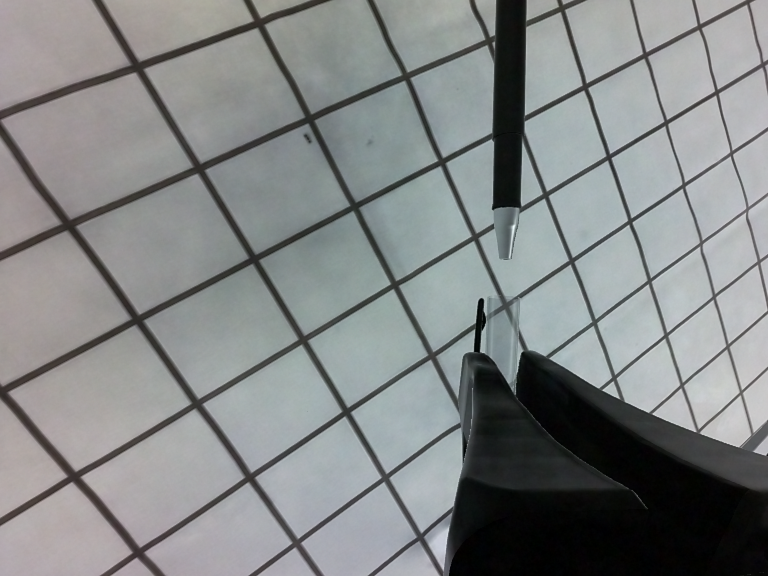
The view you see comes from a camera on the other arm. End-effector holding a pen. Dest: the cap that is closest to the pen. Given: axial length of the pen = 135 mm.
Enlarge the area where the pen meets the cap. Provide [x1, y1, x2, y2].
[410, 120, 610, 320]
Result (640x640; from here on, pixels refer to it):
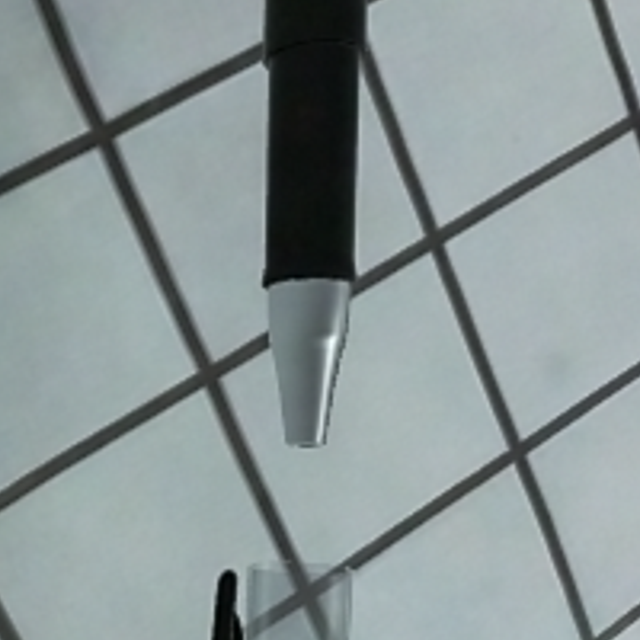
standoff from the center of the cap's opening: 11.6 mm
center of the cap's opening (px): (299, 567)
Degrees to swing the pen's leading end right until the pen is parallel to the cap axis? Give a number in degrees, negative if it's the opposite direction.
-1
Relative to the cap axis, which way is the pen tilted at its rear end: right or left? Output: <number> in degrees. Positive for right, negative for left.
-1
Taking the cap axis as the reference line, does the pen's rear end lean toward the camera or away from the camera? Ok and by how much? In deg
away, 4°
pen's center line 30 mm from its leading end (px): (311, 130)
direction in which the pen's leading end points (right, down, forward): [-0.02, 1.00, 0.02]
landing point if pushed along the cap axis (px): (299, 568)
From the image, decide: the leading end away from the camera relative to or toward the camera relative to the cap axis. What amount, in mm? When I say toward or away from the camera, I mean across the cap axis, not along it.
Unclear from this view: somewhere between 3.0 mm toward and 9.0 mm away. A closer look or another angle would help.
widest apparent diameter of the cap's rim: 99 px
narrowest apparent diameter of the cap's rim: 10 px
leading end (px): (305, 447)
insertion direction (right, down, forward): [-0.01, 1.00, 0.10]
